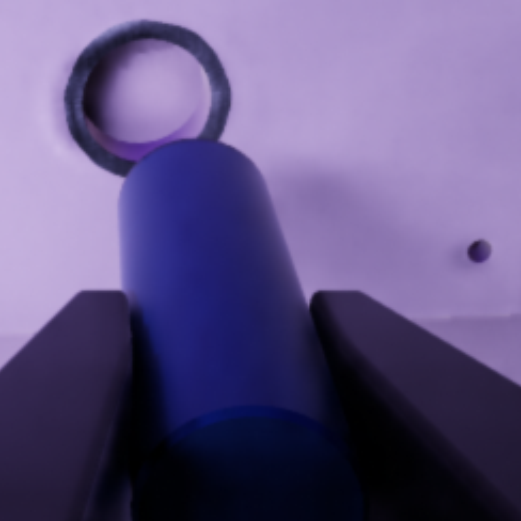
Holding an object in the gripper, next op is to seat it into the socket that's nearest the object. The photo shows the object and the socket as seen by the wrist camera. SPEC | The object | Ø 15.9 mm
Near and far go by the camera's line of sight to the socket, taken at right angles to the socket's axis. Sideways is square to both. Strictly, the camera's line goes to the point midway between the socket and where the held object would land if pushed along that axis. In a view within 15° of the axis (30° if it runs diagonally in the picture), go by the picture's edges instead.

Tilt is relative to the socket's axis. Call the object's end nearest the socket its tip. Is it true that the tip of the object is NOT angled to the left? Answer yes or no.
yes
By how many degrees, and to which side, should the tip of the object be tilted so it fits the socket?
5° to the left
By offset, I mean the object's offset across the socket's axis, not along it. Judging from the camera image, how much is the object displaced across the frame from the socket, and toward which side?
0.6 mm toward the right
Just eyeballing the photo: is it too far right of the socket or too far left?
It's too far right.
